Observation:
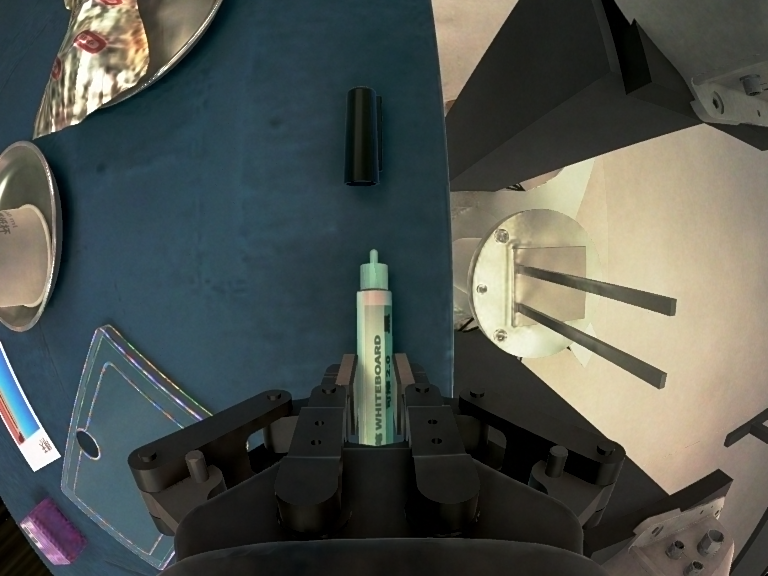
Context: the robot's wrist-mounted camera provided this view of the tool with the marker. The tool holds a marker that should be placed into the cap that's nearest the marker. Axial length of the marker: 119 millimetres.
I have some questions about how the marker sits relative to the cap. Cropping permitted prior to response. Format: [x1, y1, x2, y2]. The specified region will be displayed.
[220, 150, 420, 350]
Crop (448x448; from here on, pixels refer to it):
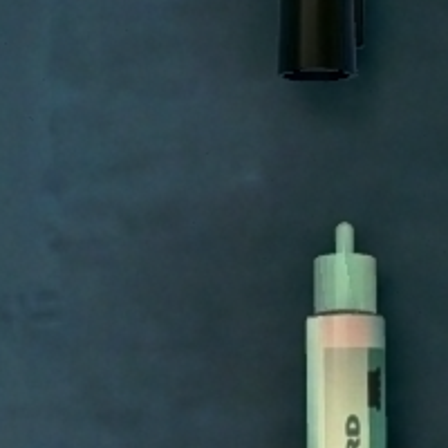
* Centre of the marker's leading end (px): [344, 222]
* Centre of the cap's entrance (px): [316, 76]
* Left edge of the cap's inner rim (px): [282, 76]
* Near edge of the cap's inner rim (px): [315, 70]
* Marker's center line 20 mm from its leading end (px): [345, 317]
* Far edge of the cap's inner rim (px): [317, 81]
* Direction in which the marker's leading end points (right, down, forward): [-0.01, -0.99, 0.12]
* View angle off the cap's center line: 81°
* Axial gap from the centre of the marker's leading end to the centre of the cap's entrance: 30.2 mm
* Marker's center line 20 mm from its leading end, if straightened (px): [345, 317]
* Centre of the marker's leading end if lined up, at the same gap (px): [318, 223]
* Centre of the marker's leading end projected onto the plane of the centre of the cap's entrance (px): [343, 79]
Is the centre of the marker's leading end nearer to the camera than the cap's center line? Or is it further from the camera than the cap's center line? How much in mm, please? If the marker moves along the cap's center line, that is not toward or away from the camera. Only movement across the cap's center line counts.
Hard to tell from this view: probably between 4.0 mm nearer and 8.0 mm further. I'd look again from closer, or from another side.
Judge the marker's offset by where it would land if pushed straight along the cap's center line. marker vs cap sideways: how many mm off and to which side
5.5 mm, right
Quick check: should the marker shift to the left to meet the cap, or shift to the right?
It should shift to the left.
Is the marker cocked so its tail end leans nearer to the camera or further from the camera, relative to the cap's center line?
Nearer
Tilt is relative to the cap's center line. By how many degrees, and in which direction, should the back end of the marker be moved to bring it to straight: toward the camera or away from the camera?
15°, away from the camera
